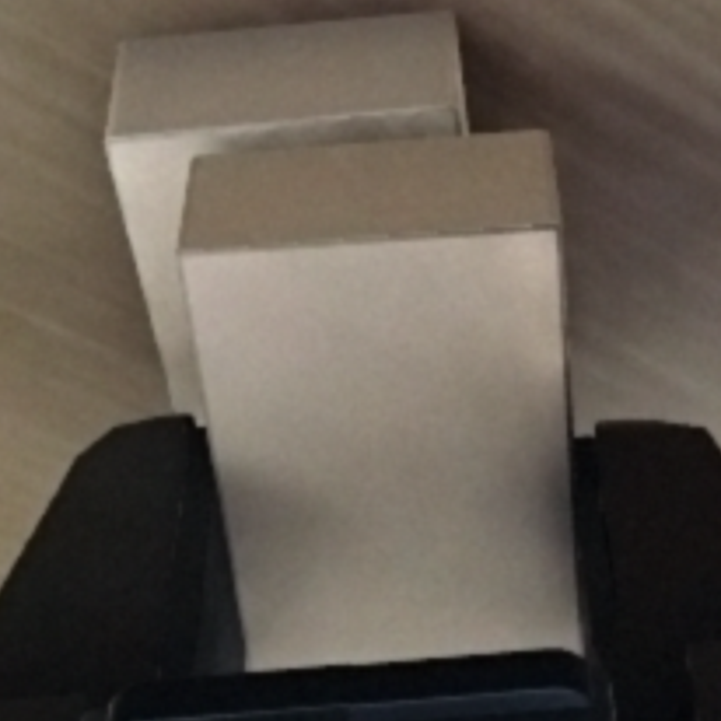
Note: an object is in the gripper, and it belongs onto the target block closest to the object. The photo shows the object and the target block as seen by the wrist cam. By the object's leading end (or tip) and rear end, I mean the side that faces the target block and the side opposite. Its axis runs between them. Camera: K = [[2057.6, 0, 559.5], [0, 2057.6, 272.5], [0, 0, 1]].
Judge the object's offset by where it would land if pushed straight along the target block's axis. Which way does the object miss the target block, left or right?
right
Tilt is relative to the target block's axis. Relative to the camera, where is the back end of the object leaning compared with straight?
Toward the camera
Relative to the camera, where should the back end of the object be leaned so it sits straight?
Away from the camera
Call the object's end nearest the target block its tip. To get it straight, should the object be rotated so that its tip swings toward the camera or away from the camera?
Toward the camera
